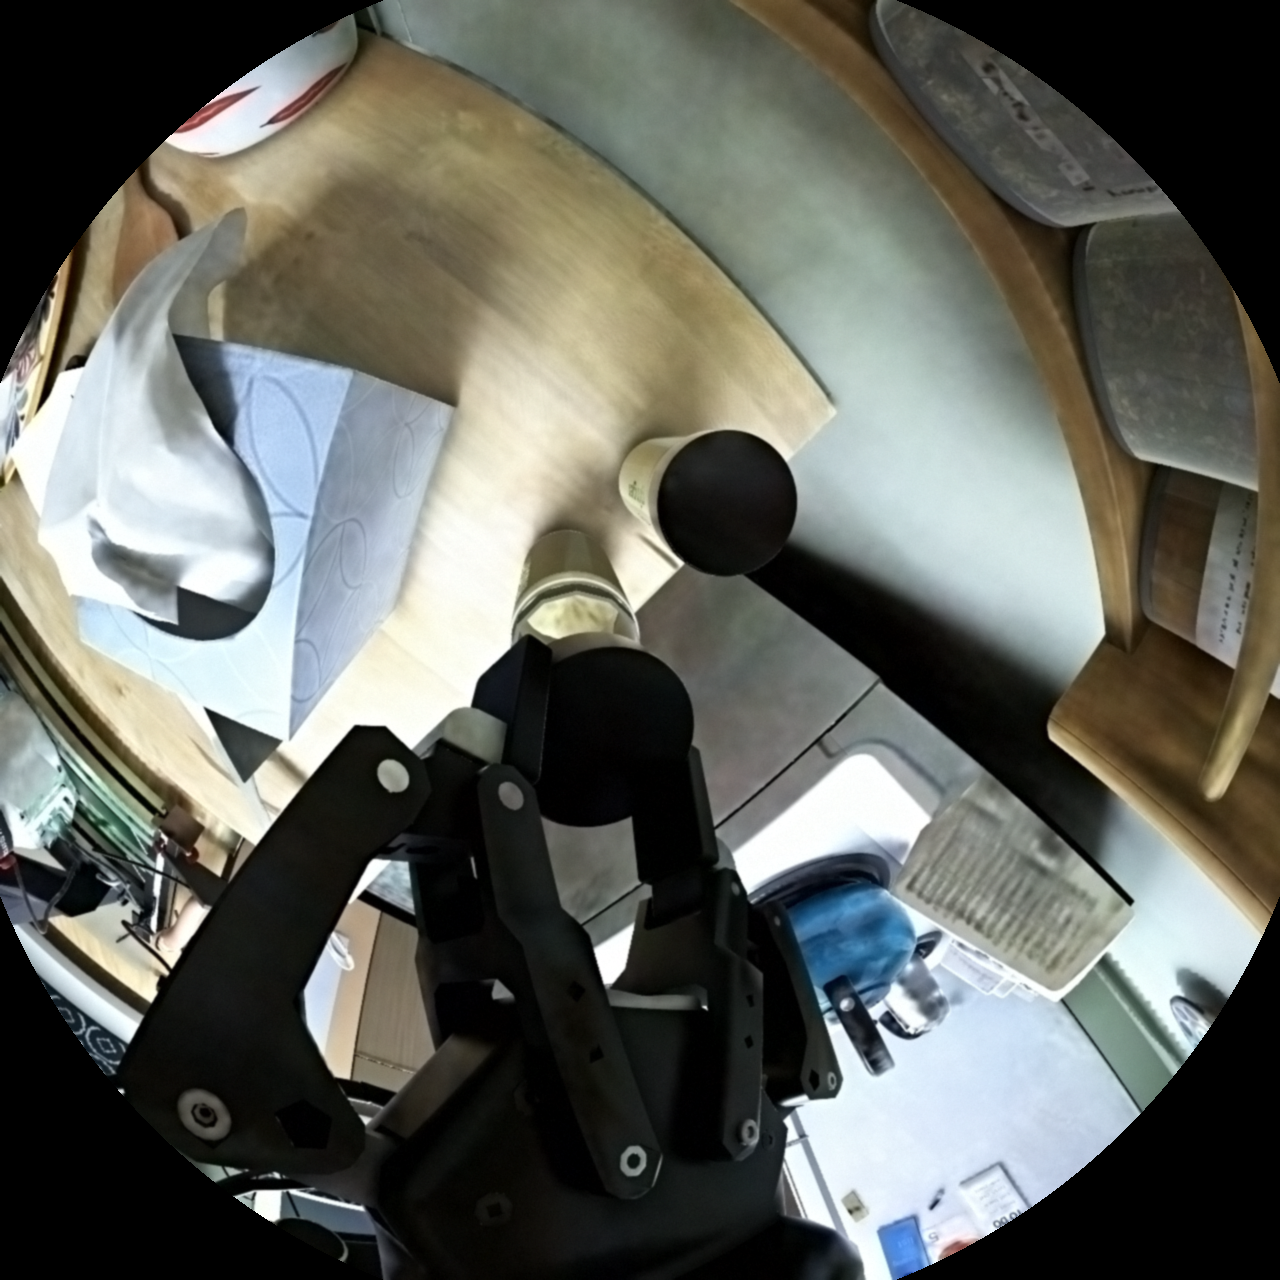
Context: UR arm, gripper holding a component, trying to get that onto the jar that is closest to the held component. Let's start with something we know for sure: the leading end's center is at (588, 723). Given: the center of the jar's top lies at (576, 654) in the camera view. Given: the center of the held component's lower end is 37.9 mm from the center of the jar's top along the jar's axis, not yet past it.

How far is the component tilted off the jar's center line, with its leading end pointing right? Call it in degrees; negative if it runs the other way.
-14
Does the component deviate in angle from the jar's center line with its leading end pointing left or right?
left
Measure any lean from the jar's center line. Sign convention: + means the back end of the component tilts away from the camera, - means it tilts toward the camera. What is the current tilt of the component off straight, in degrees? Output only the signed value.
-5
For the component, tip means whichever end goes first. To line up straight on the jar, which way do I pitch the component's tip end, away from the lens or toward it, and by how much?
Toward the lens, 5°
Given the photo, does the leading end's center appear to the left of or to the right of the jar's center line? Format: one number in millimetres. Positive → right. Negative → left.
0.6
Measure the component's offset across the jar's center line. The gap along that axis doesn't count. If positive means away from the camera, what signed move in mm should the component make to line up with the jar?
-2.9 mm
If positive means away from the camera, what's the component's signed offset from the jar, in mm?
+2.9 mm
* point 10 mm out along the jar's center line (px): (578, 668)
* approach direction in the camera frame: [-0.18, -0.39, 0.91]
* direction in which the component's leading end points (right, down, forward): [-0.41, -0.26, 0.88]
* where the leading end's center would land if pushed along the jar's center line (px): (579, 662)
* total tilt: 15 degrees
